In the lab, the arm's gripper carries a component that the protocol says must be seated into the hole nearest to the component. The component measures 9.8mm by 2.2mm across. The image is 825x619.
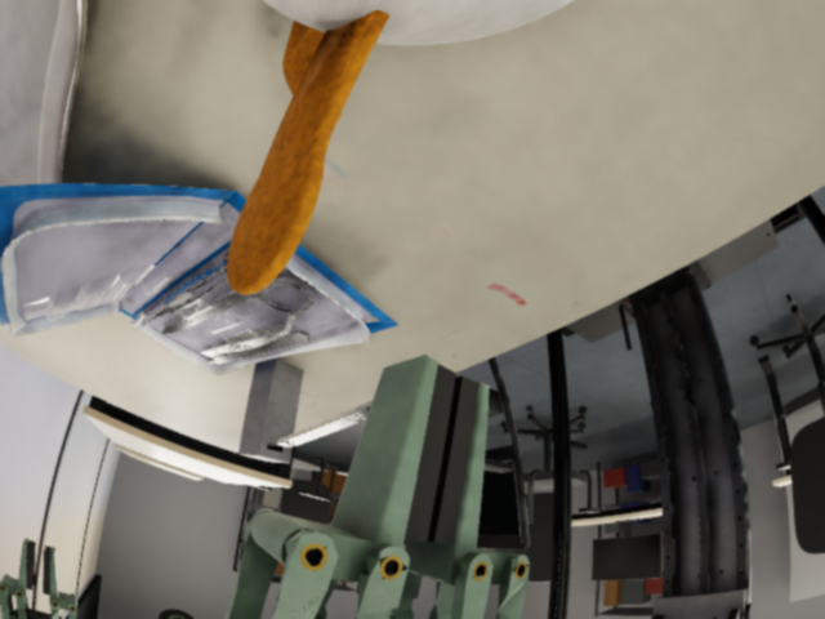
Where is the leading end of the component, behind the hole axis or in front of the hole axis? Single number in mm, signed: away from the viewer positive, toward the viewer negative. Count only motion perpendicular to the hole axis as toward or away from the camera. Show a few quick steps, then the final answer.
Leading end at [282, 444], hole at [275, 447]
Gap along the axis ≈ 19.0 mm
Pushed straight in, it lands at [264, 444]
Its miss has a component of 11.1 px toward the viewer
Scale that way ≈ 1.33 px/mm
Offset = 11.1 / 1.33 = 8.3 mm
Final answer: -8.3
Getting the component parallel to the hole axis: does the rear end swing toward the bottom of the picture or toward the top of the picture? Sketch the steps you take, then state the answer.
Leading end at [282, 444]
50 mm back along its center line: [324, 428]
If it were straight, that would be at [346, 444]
The difference has a component of 15.9 px toward the top of the picture
At about 2.12 px/mm, that's 15.9 / 2.12 = 7.5 mm
Its rear end leans asin(7.5 / 50) = 9° that way, so its leading end points toward the bottom of the picture
Final answer: Down
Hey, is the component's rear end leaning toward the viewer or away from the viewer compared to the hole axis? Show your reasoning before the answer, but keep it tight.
Leading end at [282, 444]
50 mm back along its center line: [324, 428]
If it were straight, that would be at [346, 444]
The difference has a component of 18.7 px toward the viewer
At about 1.52 px/mm, that's 18.7 / 1.52 = 12.3 mm
Its rear end leans asin(12.3 / 50) = 14° that way, so its leading end points away from the viewer
Final answer: Toward
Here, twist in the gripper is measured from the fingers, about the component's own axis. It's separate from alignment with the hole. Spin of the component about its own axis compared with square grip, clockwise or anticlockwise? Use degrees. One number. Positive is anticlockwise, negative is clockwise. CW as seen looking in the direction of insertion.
6
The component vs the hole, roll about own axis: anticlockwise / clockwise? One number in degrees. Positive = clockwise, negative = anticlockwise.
2
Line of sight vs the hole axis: 36°
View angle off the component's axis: 24°
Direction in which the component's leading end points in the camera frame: [-0.65, 0.43, 0.63]
